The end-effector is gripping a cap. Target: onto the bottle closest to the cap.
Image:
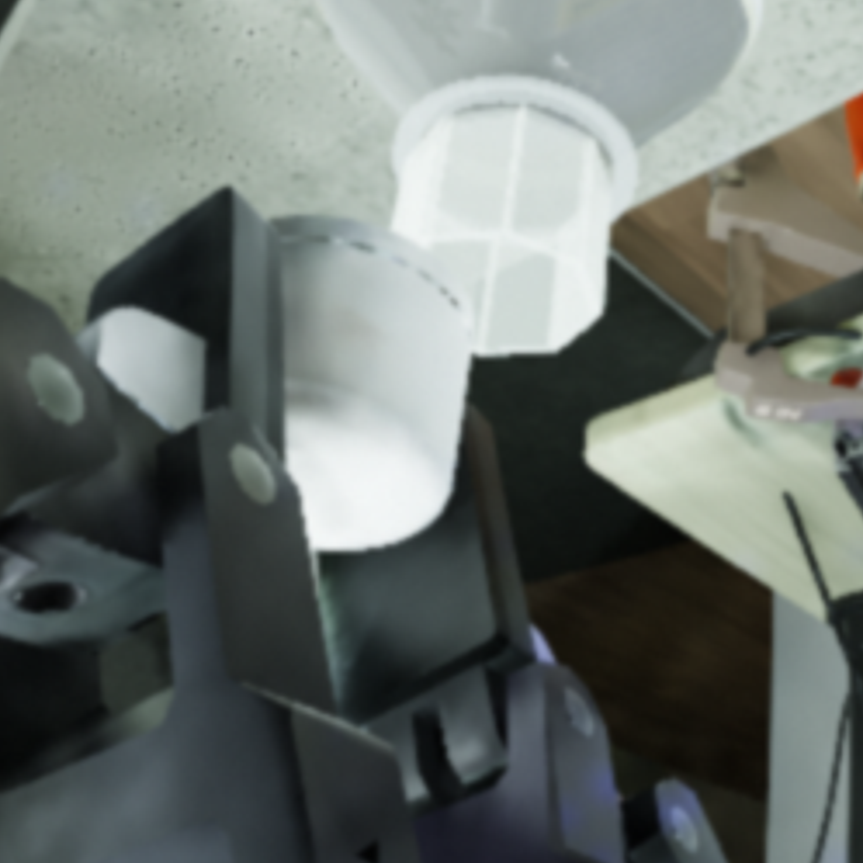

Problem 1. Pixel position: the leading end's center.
[336, 310]

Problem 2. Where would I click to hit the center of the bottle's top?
[491, 296]

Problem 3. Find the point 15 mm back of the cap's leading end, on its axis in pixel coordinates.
[309, 420]

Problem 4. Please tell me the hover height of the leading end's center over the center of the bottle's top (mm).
9

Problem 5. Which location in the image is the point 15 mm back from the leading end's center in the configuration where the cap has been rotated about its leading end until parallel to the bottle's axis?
[309, 425]

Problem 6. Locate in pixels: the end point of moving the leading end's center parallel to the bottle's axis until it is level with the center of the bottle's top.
[351, 249]

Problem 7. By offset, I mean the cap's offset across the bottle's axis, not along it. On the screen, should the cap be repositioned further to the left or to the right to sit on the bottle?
It should be repositioned further to the right.

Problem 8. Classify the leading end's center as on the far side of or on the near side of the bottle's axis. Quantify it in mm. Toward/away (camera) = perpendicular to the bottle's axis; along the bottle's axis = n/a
4 mm to the near side

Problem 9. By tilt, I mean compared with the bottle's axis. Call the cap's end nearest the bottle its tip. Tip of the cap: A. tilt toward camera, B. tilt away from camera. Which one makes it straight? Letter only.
A

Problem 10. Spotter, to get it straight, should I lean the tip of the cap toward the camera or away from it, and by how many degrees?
Toward the camera, 4°
